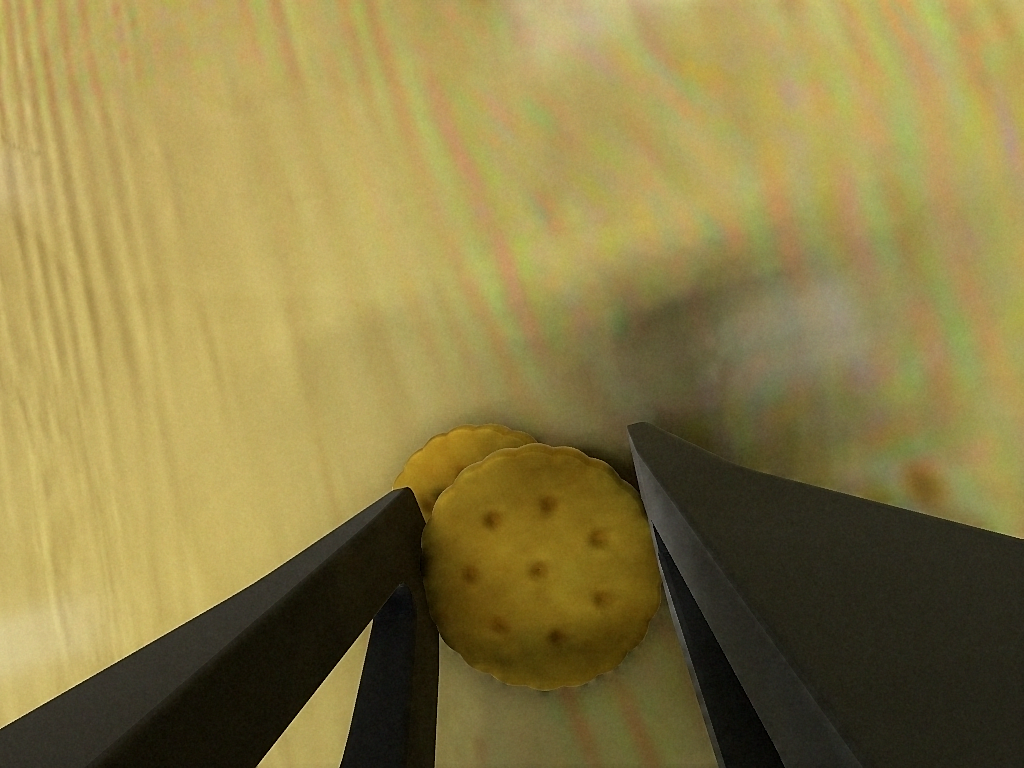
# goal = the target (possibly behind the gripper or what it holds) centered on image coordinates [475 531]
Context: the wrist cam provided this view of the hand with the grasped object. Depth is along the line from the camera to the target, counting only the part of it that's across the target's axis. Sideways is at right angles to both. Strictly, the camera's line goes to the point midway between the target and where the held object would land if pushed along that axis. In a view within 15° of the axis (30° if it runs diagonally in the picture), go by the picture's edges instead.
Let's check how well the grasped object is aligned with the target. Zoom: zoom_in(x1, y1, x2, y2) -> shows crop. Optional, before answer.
zoom_in(230, 218, 780, 768)
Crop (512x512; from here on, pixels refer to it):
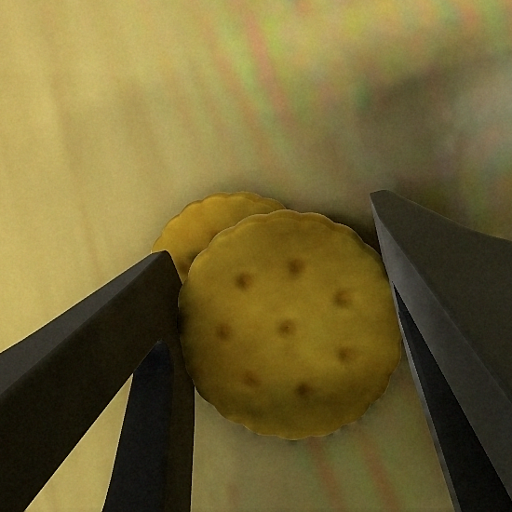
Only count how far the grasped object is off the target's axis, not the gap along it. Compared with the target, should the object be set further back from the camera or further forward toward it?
Further back
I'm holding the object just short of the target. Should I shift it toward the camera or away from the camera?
I should shift it away from the camera.
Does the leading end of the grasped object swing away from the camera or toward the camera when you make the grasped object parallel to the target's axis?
Toward
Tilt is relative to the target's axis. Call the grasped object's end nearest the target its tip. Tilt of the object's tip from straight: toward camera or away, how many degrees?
Away, 10°
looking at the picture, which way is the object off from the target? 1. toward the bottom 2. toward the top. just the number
1
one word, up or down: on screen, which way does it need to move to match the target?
up
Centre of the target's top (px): [228, 291]
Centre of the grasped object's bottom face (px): [289, 317]
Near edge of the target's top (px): [311, 243]
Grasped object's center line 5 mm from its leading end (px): [287, 327]
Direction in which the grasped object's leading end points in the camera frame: [0.09, -0.03, 1.00]
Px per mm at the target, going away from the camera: 5.3
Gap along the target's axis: 4.7 mm
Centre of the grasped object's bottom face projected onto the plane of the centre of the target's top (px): [297, 311]
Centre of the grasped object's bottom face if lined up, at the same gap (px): [217, 296]
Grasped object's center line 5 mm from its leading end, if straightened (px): [279, 324]
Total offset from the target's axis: 12.7 mm
